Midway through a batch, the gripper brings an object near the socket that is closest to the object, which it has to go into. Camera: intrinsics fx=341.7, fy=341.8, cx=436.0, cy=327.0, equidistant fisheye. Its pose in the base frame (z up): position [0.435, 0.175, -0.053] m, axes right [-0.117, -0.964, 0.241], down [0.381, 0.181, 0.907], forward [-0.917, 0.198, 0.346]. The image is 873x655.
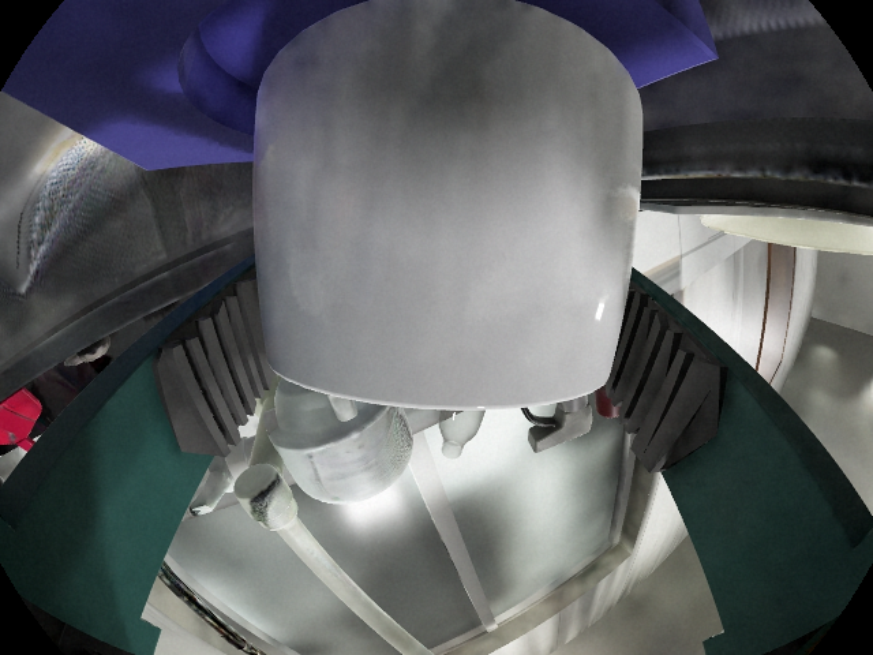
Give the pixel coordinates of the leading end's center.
[448, 130]

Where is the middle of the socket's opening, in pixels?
[349, 94]

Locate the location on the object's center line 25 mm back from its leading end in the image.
[444, 238]

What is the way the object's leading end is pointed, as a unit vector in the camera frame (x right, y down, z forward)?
[0.05, -1.00, -0.08]

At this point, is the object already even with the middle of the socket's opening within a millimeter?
No

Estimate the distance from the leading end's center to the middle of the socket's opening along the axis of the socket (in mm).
12.5 mm

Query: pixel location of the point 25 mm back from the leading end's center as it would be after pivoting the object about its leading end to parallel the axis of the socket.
[444, 239]

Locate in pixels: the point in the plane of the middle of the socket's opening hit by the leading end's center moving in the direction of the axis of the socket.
[450, 84]

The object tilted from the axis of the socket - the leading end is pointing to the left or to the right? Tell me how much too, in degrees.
Right, 1.1 deg

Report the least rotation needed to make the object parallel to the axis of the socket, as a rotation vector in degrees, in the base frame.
[0, -5, 1]

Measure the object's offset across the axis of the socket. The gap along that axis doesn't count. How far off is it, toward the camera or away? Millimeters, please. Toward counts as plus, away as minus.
+7.6 mm

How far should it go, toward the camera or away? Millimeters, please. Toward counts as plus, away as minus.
-7.6 mm

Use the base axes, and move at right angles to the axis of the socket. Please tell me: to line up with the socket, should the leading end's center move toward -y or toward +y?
+y

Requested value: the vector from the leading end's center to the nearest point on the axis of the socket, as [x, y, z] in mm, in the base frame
[-1.3, 24.2, -6.0]

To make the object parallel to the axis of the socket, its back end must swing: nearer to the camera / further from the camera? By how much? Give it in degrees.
Further, 4.6 deg

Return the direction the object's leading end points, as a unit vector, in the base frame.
[-0.31, -0.24, -0.92]
